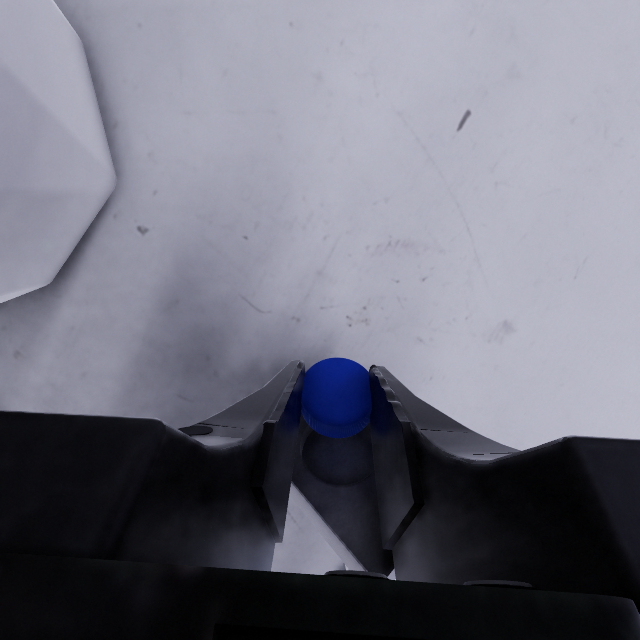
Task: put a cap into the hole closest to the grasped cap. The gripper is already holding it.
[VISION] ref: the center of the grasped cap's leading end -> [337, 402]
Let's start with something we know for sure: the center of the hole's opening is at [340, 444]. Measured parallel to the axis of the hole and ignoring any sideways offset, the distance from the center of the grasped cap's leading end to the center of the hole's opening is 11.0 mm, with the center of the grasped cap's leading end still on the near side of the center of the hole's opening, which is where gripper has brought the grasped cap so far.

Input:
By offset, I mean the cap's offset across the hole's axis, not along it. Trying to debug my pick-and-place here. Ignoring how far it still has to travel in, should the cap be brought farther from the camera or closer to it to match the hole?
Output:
Closer
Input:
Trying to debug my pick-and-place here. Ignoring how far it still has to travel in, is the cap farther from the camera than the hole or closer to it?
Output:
Farther
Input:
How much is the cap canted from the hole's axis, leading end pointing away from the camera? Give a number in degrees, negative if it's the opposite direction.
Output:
8
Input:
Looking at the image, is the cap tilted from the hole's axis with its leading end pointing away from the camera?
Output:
Yes
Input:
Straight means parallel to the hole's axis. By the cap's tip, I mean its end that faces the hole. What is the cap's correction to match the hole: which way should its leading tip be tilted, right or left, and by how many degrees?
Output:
Right, 4 degrees
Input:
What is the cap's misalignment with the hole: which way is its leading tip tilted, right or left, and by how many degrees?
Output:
Left, 4 degrees
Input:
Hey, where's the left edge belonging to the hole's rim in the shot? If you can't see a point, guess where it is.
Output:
[299, 447]
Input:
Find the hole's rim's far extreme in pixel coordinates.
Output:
[337, 410]
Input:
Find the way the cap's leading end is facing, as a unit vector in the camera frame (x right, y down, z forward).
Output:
[0.00, 0.65, 0.76]
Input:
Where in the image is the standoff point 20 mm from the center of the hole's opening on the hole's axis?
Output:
[338, 417]
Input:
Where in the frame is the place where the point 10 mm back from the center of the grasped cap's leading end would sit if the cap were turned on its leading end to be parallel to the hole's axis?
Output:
[336, 387]
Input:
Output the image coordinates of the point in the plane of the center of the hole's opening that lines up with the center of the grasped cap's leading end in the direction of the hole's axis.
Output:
[338, 417]
